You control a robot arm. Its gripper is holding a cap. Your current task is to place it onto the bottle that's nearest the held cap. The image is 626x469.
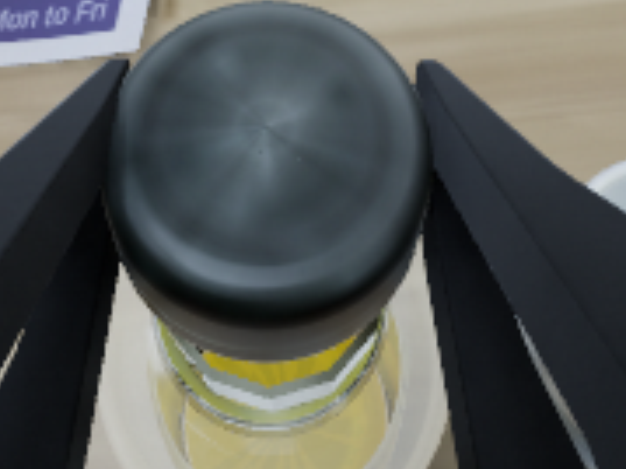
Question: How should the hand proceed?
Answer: Tilt the cap's top 5 degrees down in the image, pivoting on its bottom. Move the cap 0.4 cm down in the image. Then guide it straight on.
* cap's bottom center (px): [267, 190]
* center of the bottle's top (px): [271, 258]
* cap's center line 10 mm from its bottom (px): [266, 157]
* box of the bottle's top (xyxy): [156, 144, 389, 396]
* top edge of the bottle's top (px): [272, 142]
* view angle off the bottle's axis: 14 degrees
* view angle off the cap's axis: 23 degrees
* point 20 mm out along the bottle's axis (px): [268, 219]
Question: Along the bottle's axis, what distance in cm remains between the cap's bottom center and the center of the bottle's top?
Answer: Hard to tell from nearly end-on: probably 1.8 to 3.3 cm. A look from the side would settle it.
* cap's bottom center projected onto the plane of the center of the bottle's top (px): [270, 232]
